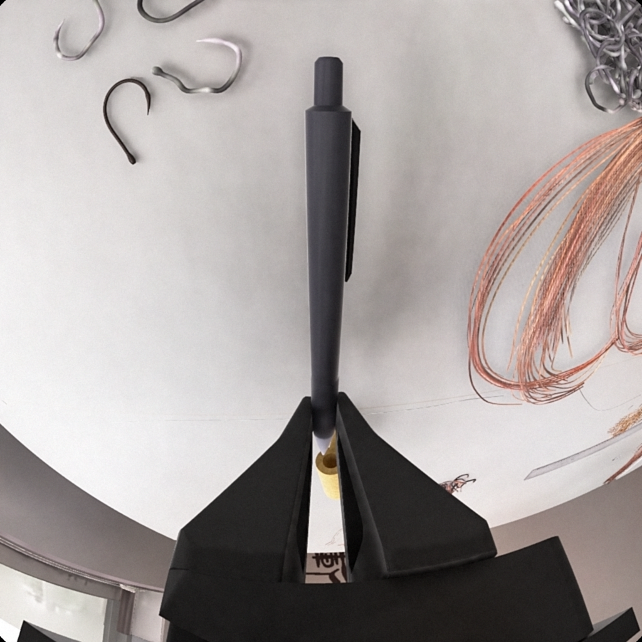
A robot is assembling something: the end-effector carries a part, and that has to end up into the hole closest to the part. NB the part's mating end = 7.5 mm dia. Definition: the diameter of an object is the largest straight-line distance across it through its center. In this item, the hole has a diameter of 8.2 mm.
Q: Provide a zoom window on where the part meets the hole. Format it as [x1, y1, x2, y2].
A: [260, 400, 360, 500]
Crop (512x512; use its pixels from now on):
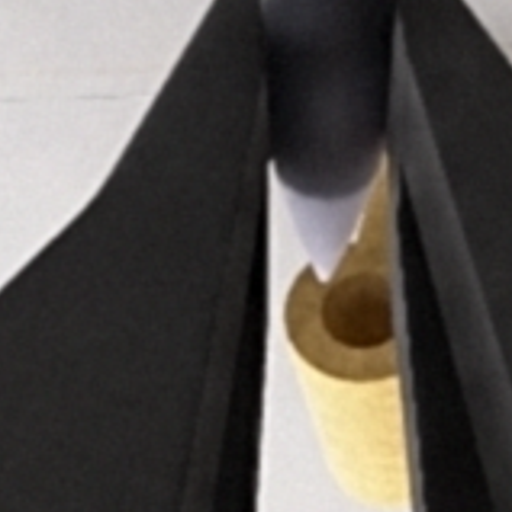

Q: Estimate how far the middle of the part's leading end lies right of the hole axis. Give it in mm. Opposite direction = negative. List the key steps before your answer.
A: Leading end at (324,278), hole at (364,310)
Gap along the axis ≈ 8.9 mm
Pushed straight in, it lands at (334,316)
Its miss has a component of 30.7 px left
Scale that way ≈ 10.61 px/mm
Offset = 30.7 / 10.61 = 2.9 mm
Final answer: -2.9

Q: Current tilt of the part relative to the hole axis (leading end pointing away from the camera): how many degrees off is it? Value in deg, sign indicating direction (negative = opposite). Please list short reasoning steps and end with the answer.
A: Leading end at (324,278)
30 mm back along its center line: (330,119)
If it were straight, that would be at (282,111)
The difference has a component of 17.0 px toward the camera
At about 11.18 px/mm, that's 17.0 / 11.18 = 1.5 mm
Its tail end leans asin(1.5 / 30) = 3° that way, so its leading end points away from the camera
Final answer: 3

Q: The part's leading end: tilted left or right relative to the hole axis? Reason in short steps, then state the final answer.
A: Leading end at (324,278)
30 mm back along its center line: (330,119)
If it were straight, that would be at (282,111)
The difference has a component of 44.3 px right
At about 13.43 px/mm, that's 44.3 / 13.43 = 3.3 mm
Its tail end leans asin(3.3 / 30) = 6° that way, so its leading end points left
Final answer: left

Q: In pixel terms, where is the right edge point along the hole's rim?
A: (407,300)

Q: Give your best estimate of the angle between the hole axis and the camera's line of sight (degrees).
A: 24°

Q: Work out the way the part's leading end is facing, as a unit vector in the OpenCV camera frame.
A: [-0.01, 0.75, 0.67]

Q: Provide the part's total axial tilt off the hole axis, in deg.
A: 7°
